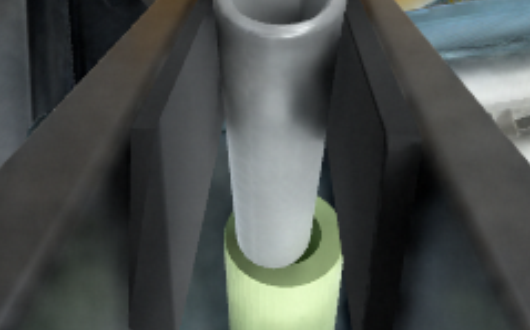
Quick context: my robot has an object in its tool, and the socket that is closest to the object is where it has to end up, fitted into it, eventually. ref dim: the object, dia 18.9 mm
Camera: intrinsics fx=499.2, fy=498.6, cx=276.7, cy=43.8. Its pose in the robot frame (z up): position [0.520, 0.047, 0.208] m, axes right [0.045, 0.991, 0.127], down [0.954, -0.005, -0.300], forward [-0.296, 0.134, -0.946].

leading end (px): [273, 231]
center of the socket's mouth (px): [284, 232]
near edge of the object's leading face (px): [272, 269]
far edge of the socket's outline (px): [284, 202]
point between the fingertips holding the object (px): [277, 46]
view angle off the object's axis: 23 deg
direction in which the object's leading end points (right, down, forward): [-0.02, 0.69, 0.72]
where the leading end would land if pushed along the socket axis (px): [273, 244]
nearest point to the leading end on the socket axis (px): [284, 219]
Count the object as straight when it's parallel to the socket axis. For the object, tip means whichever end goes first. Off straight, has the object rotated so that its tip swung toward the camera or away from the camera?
Away from the camera
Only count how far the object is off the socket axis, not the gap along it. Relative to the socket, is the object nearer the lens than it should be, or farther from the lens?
Nearer
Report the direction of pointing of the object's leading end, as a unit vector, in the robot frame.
[0.45, 0.08, -0.89]
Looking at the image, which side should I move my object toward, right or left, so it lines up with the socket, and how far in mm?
Right, 3 mm
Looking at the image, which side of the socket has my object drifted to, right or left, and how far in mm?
Left, 3 mm
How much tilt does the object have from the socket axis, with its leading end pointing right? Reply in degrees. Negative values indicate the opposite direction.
-1
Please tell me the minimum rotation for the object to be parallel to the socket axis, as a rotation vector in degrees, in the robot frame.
[-1, -15, -2]
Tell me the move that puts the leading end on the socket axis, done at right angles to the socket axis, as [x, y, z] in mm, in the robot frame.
[-2.8, 3.5, -2.2]
